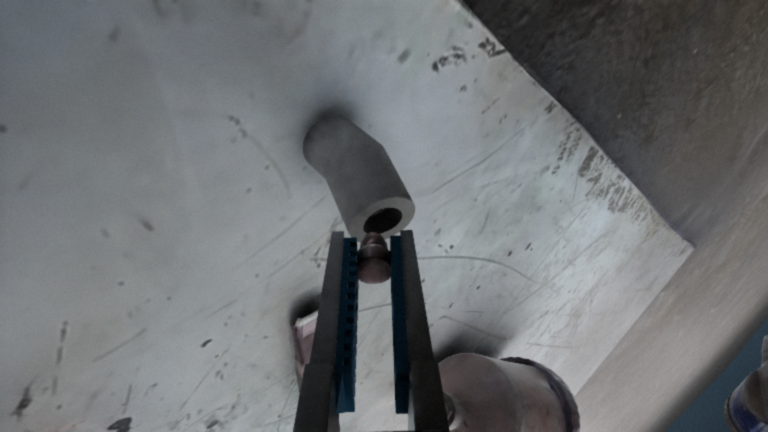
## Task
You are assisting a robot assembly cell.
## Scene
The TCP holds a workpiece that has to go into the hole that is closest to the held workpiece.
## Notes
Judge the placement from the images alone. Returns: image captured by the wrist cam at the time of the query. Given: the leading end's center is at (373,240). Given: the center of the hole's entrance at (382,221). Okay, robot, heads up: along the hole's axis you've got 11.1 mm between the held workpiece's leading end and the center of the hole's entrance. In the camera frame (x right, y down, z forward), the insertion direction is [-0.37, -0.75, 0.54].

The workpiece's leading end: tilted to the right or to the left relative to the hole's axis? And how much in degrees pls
16° right
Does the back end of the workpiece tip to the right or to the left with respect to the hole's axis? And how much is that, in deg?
16° left
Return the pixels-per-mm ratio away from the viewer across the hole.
1.6
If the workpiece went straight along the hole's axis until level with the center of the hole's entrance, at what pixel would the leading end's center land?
(361,213)
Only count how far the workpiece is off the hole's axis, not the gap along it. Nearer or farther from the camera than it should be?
nearer
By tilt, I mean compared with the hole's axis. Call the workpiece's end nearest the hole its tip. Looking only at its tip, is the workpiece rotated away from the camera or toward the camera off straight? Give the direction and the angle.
Away from the camera, 21°
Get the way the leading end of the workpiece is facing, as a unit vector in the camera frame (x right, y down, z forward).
[-0.01, -0.62, 0.78]
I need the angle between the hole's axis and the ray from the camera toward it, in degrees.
58
